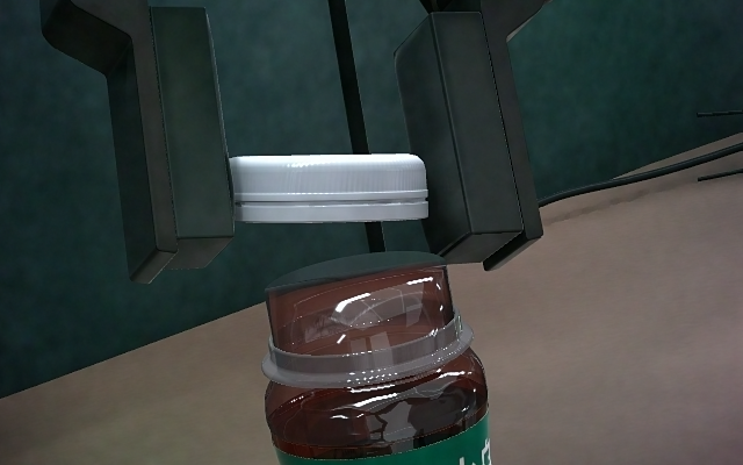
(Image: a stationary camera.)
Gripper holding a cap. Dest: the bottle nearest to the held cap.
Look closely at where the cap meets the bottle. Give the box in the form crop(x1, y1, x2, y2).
crop(160, 10, 530, 380)
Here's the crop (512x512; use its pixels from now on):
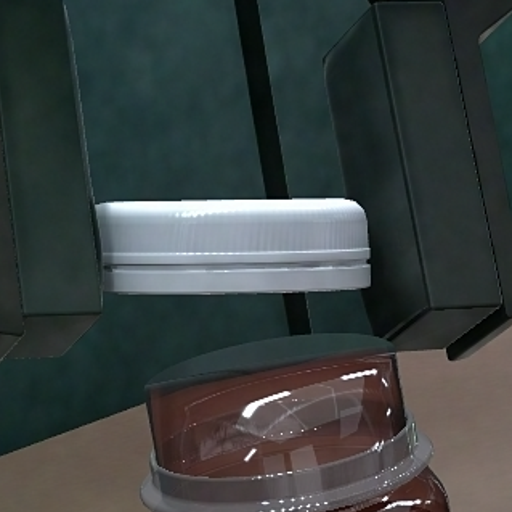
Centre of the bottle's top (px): (269, 368)
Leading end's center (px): (226, 288)
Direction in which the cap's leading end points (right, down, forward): [0.02, 1.00, 0.04]
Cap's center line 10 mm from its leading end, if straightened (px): (214, 218)
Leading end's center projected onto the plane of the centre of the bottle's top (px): (238, 364)

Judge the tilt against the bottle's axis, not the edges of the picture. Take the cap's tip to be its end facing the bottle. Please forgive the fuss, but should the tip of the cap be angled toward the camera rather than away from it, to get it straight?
No

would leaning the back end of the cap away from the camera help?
no

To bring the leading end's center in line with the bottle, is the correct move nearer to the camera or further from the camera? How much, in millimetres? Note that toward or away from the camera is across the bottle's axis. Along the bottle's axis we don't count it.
5.1 mm nearer

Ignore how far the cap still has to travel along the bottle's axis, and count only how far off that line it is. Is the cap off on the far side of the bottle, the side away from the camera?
Yes
